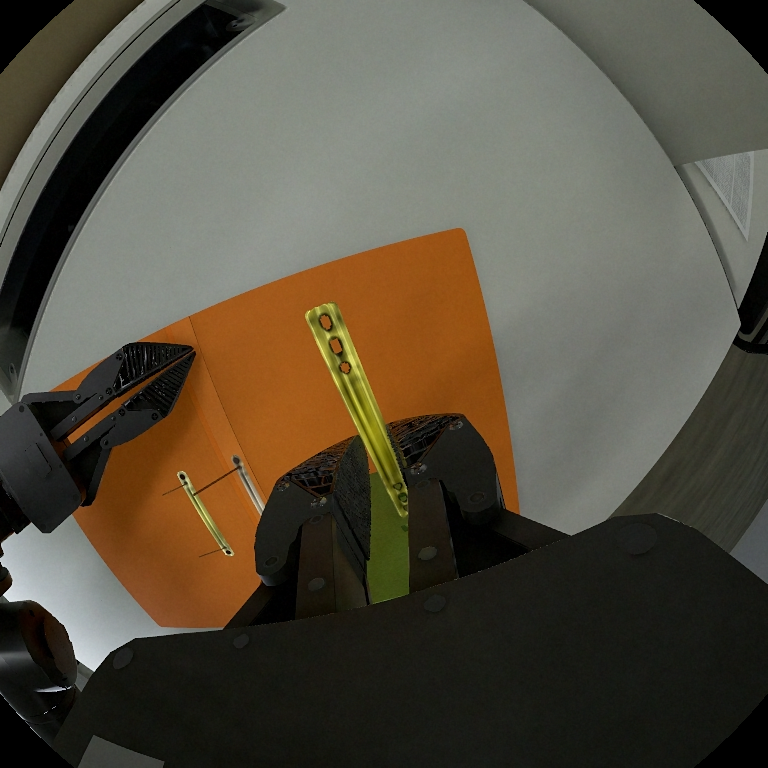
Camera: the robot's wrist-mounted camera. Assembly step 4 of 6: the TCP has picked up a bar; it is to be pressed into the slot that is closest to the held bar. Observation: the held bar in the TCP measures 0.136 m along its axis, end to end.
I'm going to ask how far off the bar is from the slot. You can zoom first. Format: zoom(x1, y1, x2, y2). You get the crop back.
zoom(330, 420, 470, 560)
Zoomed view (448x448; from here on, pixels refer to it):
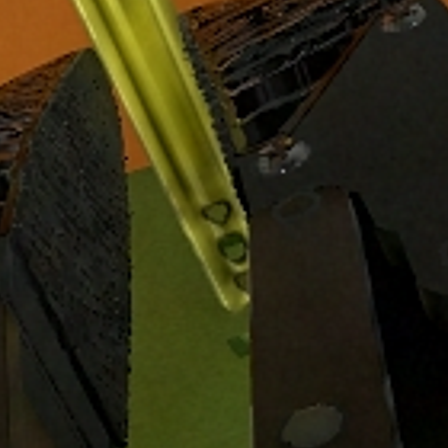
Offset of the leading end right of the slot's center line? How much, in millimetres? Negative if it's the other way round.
-0.7
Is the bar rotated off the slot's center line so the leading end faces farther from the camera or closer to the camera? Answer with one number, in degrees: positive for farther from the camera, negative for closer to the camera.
+15
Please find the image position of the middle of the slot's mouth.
[274, 335]
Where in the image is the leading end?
[258, 301]
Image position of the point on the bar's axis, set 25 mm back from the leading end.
[222, 224]
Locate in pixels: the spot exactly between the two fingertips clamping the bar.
[147, 58]
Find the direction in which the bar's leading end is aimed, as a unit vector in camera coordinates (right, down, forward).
[0.30, 0.80, 0.52]
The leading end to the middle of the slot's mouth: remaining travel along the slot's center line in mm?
7.4 mm
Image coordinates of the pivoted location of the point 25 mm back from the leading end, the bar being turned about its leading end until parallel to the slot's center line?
[220, 200]
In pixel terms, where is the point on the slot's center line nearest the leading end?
[264, 307]
